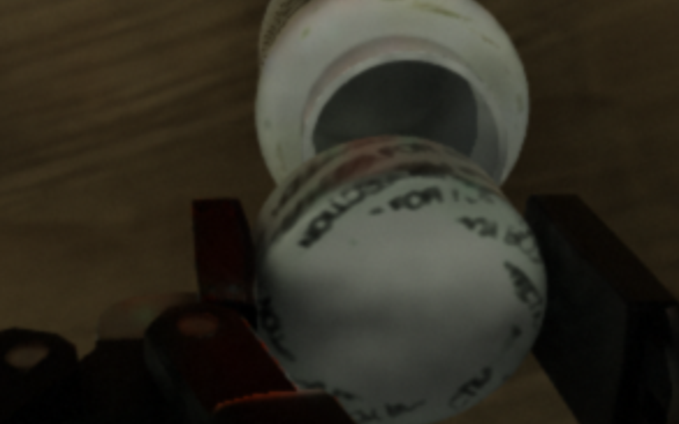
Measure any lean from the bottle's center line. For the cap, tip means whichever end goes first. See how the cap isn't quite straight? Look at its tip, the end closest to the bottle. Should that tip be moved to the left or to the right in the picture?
Right
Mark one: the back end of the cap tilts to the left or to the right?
right
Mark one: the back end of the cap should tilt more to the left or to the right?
left
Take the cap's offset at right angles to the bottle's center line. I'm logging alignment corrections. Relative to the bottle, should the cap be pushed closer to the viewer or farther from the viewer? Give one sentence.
It should be pushed closer to the viewer.
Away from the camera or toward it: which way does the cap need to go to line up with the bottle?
toward
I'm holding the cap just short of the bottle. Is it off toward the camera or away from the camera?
It's off away from the camera.
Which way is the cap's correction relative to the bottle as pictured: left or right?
Right
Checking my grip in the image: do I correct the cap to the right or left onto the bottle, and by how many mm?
Right, 7.8 mm
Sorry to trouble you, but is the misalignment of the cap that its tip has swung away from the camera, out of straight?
No
